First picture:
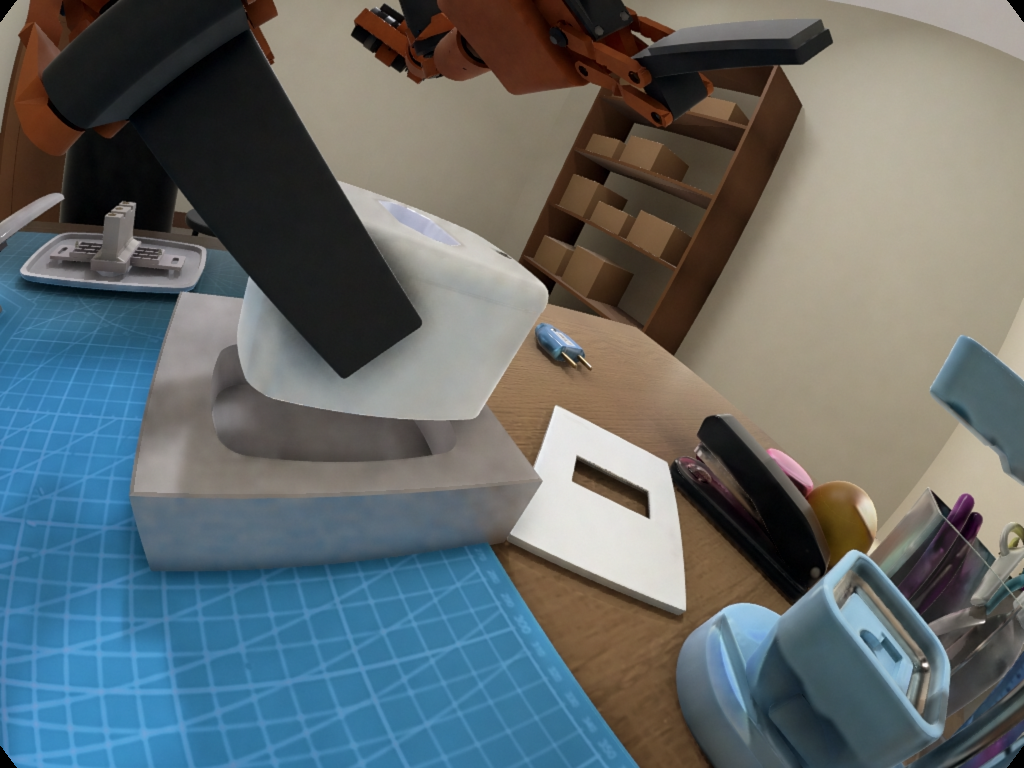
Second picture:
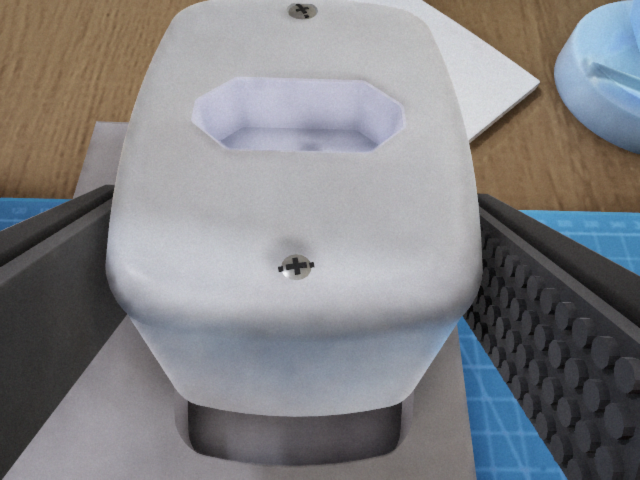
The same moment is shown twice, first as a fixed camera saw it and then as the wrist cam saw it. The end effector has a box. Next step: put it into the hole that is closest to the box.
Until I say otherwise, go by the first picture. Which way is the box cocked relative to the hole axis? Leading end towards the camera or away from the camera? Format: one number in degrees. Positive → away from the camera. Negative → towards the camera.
-1
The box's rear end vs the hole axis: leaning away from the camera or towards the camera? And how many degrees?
1° away
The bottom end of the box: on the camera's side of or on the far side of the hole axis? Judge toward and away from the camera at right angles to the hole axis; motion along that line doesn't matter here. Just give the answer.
Far side
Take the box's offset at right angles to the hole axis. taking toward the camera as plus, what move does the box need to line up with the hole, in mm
+1.5 mm
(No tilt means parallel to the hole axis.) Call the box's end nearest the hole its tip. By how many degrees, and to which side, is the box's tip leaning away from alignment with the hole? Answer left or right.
5 degrees, left
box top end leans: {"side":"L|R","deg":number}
{"side":"R","deg":5}
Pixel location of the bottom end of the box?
[358, 358]
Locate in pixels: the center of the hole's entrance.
[332, 395]
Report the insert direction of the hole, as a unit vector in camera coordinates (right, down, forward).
[-0.40, 0.82, 0.42]
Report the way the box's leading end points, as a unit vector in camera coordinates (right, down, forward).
[-0.47, 0.80, 0.37]
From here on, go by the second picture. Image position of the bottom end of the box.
[298, 258]
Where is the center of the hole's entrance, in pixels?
[296, 302]
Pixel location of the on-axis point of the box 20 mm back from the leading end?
[298, 208]
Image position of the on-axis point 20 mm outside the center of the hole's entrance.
[296, 268]
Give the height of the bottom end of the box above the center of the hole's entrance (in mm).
15.0
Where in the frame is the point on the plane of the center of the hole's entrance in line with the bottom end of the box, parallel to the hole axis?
[298, 284]
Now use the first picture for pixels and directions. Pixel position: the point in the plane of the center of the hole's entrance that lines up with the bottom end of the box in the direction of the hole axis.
[348, 396]
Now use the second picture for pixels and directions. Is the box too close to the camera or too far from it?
Too far
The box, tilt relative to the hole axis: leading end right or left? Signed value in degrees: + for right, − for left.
-1
